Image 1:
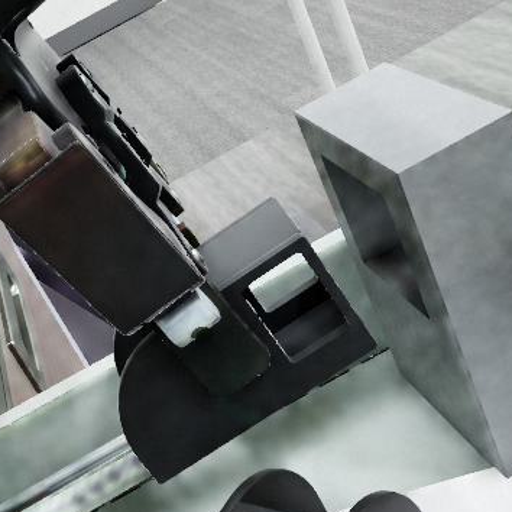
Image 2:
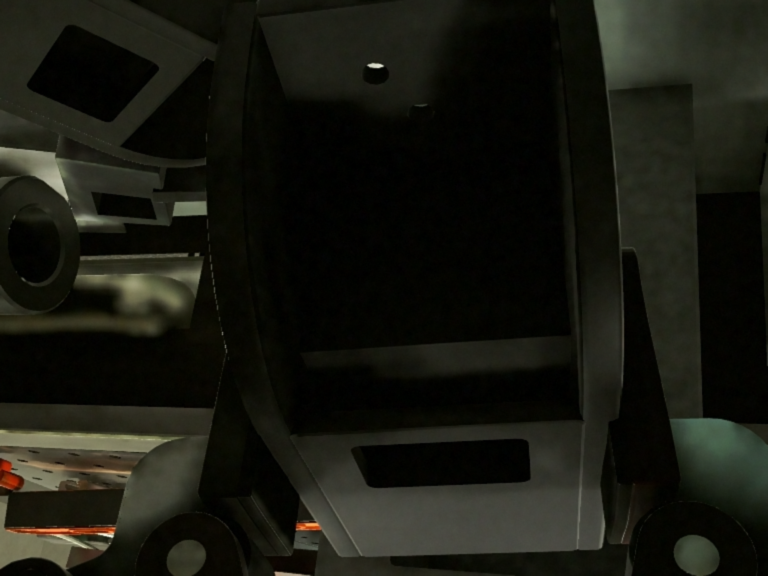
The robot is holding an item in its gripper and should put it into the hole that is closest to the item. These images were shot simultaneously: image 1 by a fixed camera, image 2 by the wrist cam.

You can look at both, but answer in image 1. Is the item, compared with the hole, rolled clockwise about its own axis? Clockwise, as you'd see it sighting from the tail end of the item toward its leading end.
No

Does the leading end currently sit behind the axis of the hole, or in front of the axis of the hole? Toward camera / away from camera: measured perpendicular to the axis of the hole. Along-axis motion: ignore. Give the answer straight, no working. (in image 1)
In front

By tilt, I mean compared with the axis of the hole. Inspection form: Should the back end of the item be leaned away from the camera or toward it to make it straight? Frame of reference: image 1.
The back end should be leaned 10° toward the camera.

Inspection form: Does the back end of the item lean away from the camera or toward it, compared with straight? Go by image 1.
The back end leans 10° away from the camera.

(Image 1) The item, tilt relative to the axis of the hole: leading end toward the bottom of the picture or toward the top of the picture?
Up

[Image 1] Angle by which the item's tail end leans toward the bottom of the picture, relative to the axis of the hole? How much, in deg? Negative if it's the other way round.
5

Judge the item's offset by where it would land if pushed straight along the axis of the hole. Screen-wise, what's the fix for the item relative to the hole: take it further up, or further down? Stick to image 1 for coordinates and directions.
Take it further up on the screen.
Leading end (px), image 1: [323, 266]
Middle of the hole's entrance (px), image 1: [372, 233]
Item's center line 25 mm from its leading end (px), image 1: [259, 309]
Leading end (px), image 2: [464, 431]
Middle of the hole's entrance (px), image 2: [514, 451]
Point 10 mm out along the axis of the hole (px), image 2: [506, 438]
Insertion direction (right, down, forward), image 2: [0.28, 0.40, 0.87]
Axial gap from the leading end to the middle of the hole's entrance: 0.0207 m
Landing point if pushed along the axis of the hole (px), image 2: [484, 458]
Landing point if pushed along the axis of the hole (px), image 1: [379, 235]

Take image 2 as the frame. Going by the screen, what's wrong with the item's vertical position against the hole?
It's low
